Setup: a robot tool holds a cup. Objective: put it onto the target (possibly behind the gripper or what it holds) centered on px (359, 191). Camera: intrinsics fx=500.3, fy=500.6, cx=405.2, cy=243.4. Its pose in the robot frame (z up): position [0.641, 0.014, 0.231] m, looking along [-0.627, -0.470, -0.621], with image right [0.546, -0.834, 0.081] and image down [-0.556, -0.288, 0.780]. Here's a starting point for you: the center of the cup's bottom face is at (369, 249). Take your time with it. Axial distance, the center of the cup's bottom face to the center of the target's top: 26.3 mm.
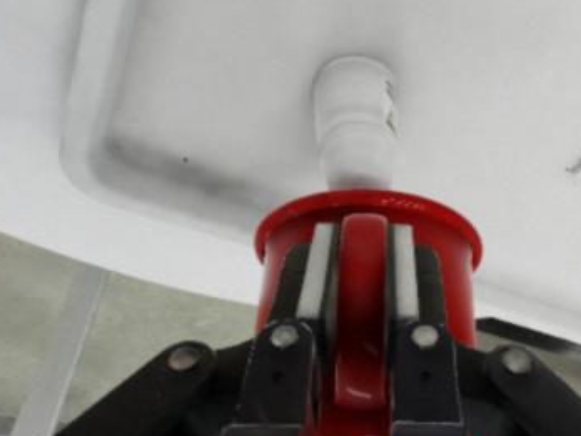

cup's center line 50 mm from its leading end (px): (365, 370)
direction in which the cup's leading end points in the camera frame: [0.00, -0.87, 0.49]
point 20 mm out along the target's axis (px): (361, 226)
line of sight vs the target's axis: 45°
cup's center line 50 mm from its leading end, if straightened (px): (374, 361)
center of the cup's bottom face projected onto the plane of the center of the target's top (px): (367, 203)
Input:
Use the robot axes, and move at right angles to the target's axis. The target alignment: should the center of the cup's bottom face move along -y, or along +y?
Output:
+y
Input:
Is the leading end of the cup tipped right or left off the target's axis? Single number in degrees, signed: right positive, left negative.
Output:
4
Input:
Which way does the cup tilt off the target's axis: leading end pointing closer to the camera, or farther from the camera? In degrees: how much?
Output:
closer, 10°
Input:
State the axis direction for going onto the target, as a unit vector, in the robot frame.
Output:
[0.00, 0.00, -1.00]
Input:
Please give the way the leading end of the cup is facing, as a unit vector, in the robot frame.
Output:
[0.18, 0.02, -0.98]
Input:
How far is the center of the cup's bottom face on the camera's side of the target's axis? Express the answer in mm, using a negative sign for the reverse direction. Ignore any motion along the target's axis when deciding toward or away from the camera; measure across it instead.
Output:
-7.3
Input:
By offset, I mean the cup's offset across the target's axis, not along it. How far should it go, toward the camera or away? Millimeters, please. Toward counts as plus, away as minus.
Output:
+7.3 mm
